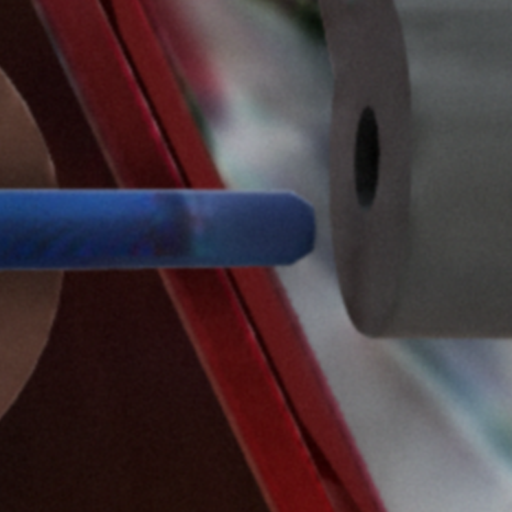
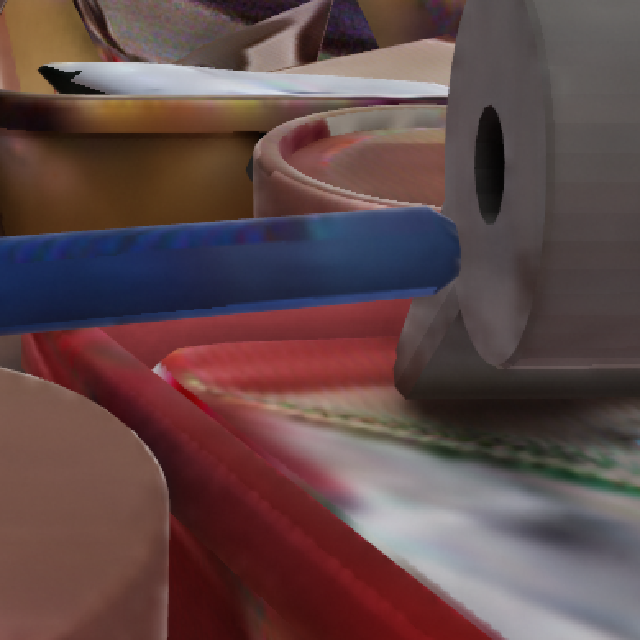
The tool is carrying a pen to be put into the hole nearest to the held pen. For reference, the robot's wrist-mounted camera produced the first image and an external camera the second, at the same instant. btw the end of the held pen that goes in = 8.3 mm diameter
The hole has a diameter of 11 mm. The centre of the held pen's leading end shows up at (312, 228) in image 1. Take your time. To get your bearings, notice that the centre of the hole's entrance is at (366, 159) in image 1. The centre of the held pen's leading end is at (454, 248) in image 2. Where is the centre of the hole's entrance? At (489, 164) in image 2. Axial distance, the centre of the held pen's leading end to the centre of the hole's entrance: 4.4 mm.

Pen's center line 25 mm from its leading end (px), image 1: (74, 229)
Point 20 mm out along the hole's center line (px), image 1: (172, 156)
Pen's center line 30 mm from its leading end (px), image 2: (110, 277)
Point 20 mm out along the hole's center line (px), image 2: (269, 164)
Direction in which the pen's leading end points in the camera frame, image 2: [1.00, -0.08, 0.06]
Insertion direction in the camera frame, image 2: [1.00, 0.00, 0.07]
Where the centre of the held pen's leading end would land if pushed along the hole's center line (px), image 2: (504, 248)
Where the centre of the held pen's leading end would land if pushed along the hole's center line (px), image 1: (353, 228)

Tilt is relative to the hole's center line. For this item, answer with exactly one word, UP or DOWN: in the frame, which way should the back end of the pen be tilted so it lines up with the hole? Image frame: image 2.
UP

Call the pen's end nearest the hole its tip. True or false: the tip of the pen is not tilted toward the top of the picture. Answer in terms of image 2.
False

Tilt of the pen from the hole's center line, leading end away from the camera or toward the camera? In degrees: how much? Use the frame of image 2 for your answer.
Toward, 1°

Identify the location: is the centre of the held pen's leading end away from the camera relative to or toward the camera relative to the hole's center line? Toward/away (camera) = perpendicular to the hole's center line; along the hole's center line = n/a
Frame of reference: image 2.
Toward

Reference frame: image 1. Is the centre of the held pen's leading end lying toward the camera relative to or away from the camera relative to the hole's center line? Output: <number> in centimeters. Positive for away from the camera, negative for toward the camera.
0.53

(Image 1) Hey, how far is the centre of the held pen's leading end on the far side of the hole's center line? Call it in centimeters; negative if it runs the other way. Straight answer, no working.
0.53
